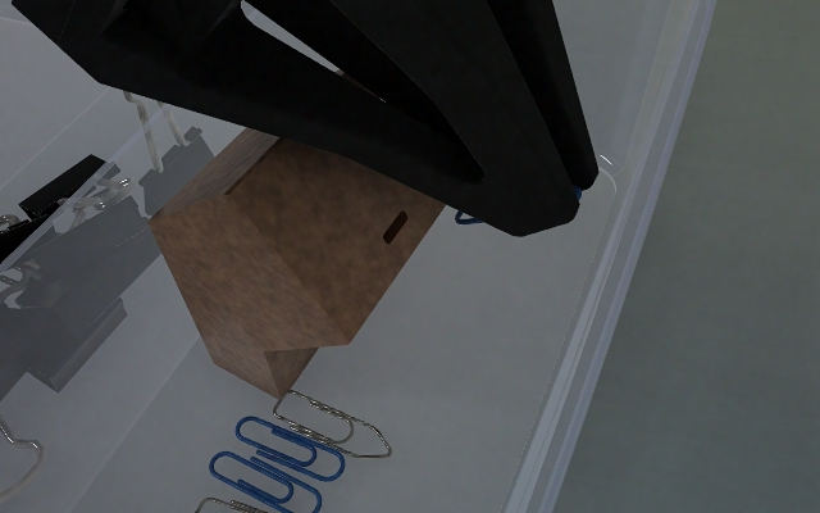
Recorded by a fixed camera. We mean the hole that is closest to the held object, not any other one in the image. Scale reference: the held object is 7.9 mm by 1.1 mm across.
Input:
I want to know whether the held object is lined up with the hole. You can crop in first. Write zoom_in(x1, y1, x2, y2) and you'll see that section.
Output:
zoom_in(350, 170, 480, 300)
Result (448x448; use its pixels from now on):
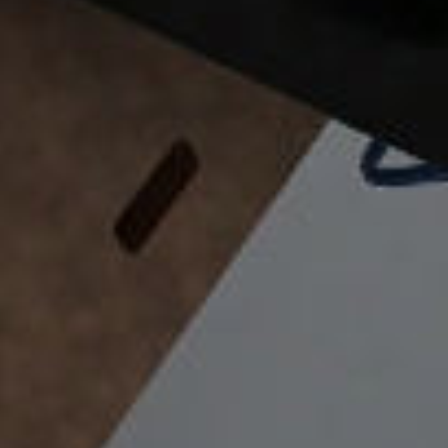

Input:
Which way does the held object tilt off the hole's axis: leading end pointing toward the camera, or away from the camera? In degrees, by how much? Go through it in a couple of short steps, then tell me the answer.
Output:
If it were straight, the held object would be seen about 50° from end-on
It's seen about 46° from end-on
Its rear end leans 50 - 46 = 4° toward the camera, so its leading end points away from the camera
Answer: 4 deg away

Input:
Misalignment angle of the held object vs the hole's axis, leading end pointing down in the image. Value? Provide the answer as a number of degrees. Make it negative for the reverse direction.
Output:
-3

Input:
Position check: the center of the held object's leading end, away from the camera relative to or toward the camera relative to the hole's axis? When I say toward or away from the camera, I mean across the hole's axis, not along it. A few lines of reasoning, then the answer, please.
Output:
Leading end at (372, 146), hole at (157, 195)
Gap along the axis ≈ 16.6 mm
Pushed straight in, it lands at (164, 194)
Its miss has a component of 7.3 px away from the camera
Scale that way ≈ 11.73 px/mm
Offset = 7.3 / 11.73 = 0.6 mm
Answer: away

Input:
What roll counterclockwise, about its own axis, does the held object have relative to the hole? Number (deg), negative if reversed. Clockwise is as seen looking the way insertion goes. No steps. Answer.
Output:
0

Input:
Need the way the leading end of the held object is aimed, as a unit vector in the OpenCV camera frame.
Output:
[-0.66, 0.06, 0.74]

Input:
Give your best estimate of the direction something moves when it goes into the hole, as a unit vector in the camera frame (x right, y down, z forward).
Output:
[-0.71, 0.13, 0.69]

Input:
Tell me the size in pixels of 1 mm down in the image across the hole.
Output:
16.9

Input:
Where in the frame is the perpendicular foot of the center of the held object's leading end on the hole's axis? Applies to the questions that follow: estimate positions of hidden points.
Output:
(365, 147)
